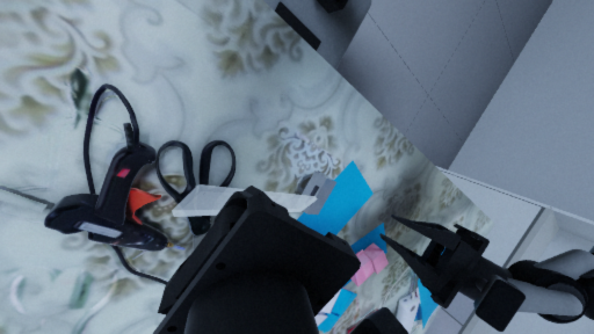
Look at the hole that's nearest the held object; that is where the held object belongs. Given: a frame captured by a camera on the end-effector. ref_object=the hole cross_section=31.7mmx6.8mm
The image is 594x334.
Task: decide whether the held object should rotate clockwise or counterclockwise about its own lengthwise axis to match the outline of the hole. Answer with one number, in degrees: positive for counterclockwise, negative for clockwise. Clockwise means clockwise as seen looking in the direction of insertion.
23
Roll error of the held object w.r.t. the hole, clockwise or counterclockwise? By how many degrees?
23° clockwise
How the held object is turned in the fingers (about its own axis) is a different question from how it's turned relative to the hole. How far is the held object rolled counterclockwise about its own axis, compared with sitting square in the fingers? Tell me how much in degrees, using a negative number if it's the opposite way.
-13
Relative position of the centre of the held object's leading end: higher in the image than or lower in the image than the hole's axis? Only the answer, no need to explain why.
lower
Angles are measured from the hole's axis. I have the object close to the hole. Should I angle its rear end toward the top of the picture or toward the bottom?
Top
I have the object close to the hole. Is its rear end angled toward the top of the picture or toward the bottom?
Bottom
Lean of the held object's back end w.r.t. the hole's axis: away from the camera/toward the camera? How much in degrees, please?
3° toward
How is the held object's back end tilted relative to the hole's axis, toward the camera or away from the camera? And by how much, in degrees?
3° toward
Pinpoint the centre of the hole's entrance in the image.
(311, 195)
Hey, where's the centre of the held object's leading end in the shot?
(308, 204)
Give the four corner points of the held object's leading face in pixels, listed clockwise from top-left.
(299, 208), (315, 196), (317, 199), (301, 211)
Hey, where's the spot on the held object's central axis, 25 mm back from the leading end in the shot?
(300, 203)
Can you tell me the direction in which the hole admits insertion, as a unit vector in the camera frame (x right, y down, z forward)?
[0.50, 0.20, 0.84]
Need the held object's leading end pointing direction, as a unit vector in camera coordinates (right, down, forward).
[0.46, 0.15, 0.87]
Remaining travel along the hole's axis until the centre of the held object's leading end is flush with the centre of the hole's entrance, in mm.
Unclear from this far: probably 0 to 29 mm. A closer look would settle it.
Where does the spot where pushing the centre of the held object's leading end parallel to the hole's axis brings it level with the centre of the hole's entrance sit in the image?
(309, 204)
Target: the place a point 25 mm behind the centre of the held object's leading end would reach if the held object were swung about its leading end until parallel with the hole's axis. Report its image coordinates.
(299, 202)
